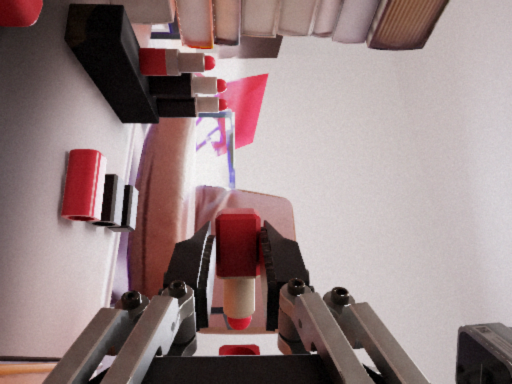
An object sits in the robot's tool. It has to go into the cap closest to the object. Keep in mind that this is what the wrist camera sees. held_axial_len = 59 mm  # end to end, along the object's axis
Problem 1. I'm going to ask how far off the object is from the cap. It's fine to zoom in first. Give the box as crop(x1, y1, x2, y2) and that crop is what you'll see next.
crop(150, 194, 340, 384)
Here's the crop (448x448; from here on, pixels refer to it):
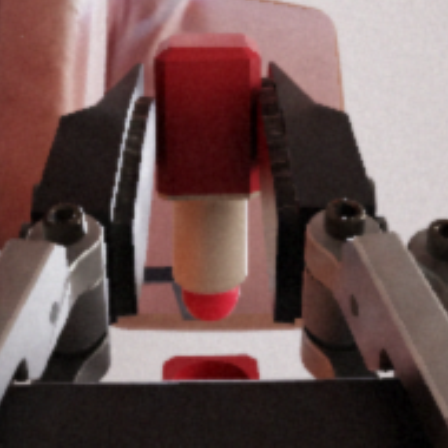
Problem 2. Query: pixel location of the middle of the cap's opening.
(210, 384)
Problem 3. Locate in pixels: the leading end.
(210, 316)
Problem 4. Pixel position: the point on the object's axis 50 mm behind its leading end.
(208, 85)
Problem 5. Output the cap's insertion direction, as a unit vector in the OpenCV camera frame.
[0.00, 0.99, 0.16]
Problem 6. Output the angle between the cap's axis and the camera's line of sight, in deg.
56°
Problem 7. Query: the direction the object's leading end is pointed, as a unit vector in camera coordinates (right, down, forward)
[0.00, 0.99, 0.13]
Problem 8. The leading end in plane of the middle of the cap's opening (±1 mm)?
No
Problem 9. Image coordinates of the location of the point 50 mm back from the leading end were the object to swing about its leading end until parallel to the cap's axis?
(209, 86)
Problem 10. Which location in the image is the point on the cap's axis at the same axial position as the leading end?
(210, 328)
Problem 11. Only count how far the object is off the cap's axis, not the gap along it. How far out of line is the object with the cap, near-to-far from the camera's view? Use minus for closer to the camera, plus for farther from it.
+4 mm
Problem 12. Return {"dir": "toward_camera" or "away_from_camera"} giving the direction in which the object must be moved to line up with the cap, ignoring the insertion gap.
{"dir": "toward_camera"}
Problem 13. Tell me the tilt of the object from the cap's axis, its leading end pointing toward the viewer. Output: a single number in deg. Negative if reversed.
2
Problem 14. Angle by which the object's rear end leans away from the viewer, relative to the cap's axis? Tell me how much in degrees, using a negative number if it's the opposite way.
2
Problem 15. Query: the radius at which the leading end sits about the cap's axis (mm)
4 mm
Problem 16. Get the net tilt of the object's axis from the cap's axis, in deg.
2°
